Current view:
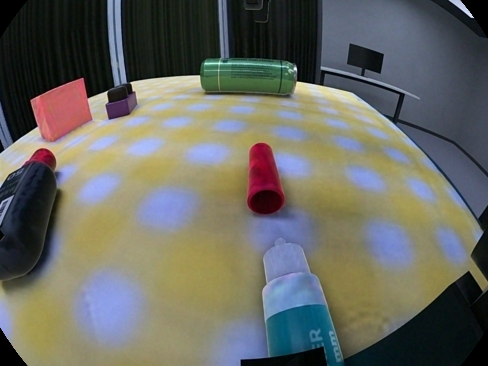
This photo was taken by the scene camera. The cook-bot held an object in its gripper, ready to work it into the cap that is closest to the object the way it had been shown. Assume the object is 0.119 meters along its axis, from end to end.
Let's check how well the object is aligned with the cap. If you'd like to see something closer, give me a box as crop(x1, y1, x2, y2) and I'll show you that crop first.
crop(150, 66, 450, 366)
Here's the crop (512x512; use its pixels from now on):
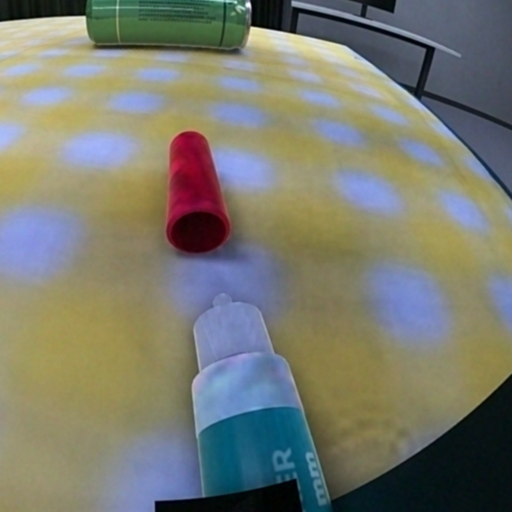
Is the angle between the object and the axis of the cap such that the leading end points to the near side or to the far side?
Far side
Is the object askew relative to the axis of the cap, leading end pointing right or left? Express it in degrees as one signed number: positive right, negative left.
-5
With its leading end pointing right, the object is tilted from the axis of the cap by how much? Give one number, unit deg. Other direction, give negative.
-5
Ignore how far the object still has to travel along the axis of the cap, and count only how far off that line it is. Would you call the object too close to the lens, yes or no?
Yes
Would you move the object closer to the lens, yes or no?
No
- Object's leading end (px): (221, 295)
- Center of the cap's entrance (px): (198, 232)
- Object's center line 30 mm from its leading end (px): (255, 445)
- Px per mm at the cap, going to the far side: 2.9
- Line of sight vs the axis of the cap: 44°
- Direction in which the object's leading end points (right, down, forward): [-0.05, -0.50, 0.86]
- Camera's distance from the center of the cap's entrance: 8.4 cm
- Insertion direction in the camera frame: [0.01, -0.61, 0.79]
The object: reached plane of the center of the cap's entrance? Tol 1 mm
No
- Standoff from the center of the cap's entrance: 23 mm
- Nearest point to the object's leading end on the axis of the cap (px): (206, 309)
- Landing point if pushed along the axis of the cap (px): (209, 218)
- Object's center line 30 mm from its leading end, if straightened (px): (238, 452)
